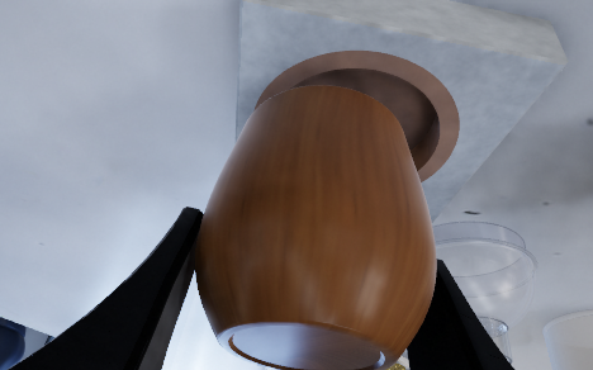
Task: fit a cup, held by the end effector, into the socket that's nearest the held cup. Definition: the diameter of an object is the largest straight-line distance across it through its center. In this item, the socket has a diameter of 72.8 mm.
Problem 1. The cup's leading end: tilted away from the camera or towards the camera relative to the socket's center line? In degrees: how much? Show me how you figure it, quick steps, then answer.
If it were straight, the cup would be seen about 47° from end-on
It's seen about 46° from end-on
Its back end leans 47 - 46 = 1° towards the camera, so its leading end points away from the camera
Answer: 1° away
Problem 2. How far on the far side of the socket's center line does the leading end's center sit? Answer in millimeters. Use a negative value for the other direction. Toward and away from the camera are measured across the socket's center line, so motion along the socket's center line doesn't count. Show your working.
Leading end at (321, 150), socket at (350, 140)
Gap along the axis ≈ 14.5 mm
Pushed straight in, it lands at (324, 125)
Its miss has a component of 12.5 px towards the camera
Scale that way ≈ 1.69 px/mm
Offset = 12.5 / 1.69 = 7.4 mm
Answer: -7.4
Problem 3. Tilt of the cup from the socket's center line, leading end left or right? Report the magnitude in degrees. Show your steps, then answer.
Leading end at (321, 150)
50 mm back along its center line: (312, 260)
If it were straight, that would be at (308, 261)
The difference has a component of 4.0 px right
At about 3.04 px/mm, that's 4.0 / 3.04 = 1.3 mm
Its back end leans asin(1.3 / 50) = 1° that way, so its leading end points left
Answer: 1° left
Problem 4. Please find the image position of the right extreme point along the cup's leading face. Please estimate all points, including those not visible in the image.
(404, 155)
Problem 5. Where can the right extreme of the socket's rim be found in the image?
(437, 146)
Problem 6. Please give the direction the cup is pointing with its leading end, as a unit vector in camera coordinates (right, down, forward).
[0.12, -0.80, 0.59]
